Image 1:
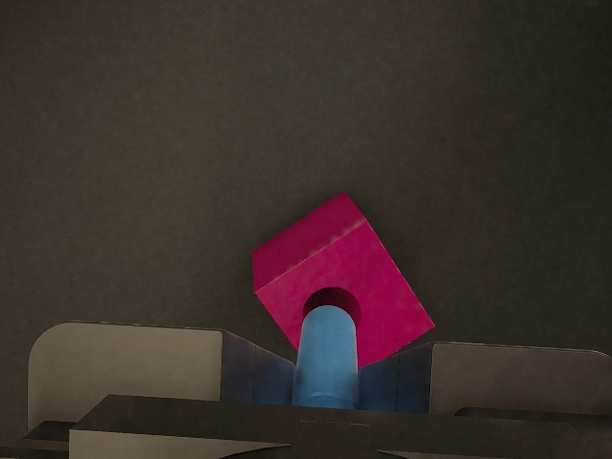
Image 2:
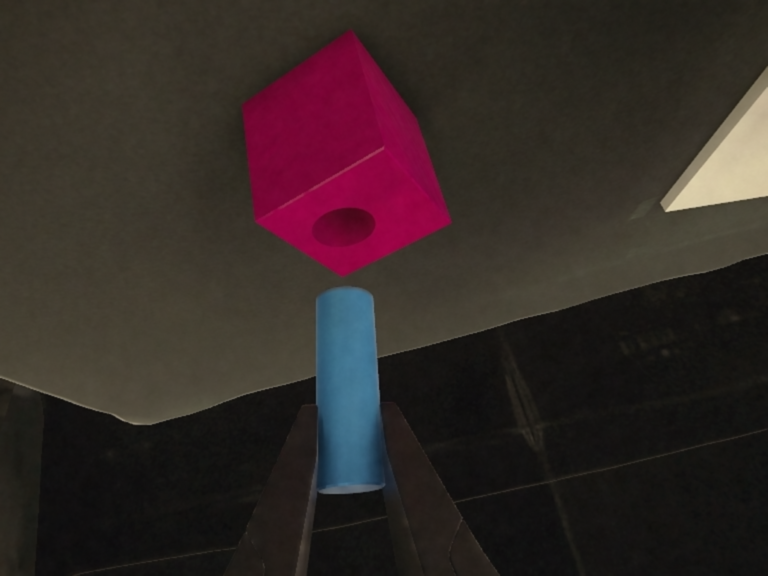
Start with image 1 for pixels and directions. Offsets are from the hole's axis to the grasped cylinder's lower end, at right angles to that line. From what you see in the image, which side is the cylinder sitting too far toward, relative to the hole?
The left
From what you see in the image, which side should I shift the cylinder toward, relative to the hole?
The right
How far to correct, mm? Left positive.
-2.4 mm
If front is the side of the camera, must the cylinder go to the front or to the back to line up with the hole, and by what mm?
To the back, 8.2 mm.
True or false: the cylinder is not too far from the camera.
True
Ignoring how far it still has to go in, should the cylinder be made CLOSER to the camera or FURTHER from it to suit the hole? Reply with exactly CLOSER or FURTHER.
FURTHER
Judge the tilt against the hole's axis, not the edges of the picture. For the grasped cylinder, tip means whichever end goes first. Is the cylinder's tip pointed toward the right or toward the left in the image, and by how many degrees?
Toward the right, 8.1°
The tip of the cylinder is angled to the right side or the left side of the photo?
It is angled to the right side.
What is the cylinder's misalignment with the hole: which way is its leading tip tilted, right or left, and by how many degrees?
Right, 8.1 degrees
